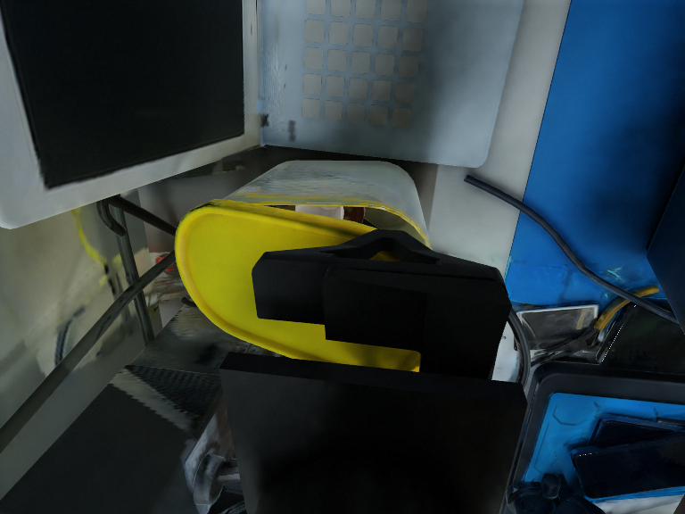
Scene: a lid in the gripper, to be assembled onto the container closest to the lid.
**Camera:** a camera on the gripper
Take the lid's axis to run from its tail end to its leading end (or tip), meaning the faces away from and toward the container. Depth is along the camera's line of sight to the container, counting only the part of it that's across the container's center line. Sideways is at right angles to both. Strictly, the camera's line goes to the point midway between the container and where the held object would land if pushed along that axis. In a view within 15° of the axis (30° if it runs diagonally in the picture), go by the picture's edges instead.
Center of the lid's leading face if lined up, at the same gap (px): [291, 291]
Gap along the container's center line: 32.4 mm
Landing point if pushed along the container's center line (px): [306, 259]
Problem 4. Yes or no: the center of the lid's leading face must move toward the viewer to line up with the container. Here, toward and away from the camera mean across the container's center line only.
No
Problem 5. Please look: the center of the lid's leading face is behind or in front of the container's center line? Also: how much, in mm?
4.6 mm in front
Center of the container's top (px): [304, 265]
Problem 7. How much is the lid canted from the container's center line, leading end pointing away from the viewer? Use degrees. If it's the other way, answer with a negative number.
-10.2
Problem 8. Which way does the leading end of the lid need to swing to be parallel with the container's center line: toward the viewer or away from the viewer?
Away
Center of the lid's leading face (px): [294, 285]
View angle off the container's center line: 29.8°
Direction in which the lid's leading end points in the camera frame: [0.47, -0.40, 0.79]
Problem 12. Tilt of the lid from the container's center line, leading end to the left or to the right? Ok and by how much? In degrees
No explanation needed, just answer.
17.7° right
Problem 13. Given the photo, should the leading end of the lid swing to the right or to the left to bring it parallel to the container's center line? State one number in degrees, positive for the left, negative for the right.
17.7
